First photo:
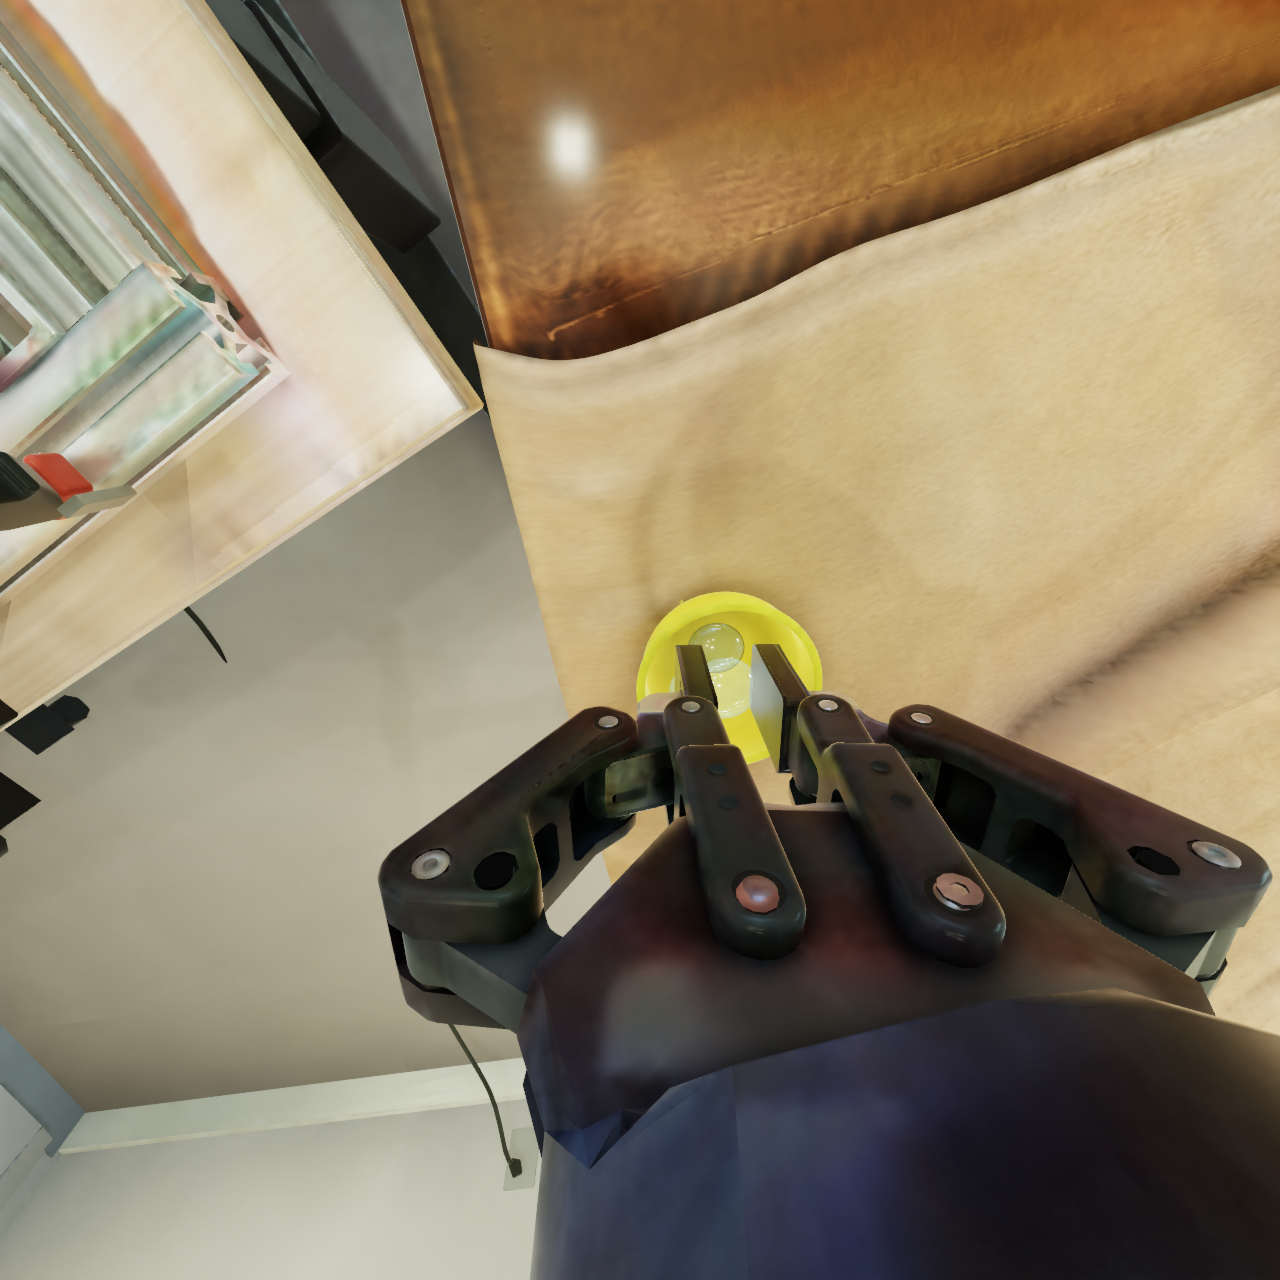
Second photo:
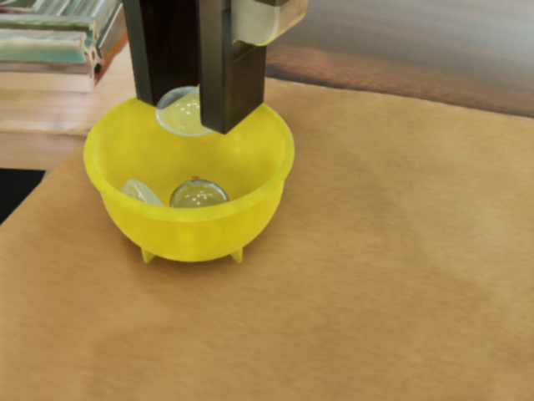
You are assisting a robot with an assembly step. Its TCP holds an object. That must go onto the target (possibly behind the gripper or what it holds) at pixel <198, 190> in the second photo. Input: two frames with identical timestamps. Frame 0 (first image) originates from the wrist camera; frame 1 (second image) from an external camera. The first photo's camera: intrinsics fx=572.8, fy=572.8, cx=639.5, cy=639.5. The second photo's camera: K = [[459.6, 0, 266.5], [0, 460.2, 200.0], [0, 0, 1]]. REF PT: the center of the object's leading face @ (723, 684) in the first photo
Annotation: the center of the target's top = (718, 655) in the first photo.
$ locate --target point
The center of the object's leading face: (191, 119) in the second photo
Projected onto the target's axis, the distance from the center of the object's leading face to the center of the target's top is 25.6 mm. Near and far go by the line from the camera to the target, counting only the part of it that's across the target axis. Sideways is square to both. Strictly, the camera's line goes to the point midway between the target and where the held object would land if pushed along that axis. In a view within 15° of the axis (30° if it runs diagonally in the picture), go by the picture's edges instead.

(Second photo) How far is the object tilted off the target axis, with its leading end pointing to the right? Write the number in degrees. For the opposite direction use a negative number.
-0.2
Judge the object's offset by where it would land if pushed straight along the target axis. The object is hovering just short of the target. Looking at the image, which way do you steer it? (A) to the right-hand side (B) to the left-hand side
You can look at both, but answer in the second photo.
A
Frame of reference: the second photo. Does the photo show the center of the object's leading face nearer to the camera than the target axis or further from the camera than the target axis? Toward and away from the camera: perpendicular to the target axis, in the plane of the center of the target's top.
further
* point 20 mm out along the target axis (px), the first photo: (728, 681)
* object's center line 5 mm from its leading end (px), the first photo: (725, 692)
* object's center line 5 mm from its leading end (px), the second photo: (190, 104)
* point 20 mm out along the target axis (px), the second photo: (195, 141)
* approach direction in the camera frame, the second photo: [-0.06, 0.71, 0.70]
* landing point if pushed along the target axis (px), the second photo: (196, 183)
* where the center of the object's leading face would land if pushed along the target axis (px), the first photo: (711, 650)
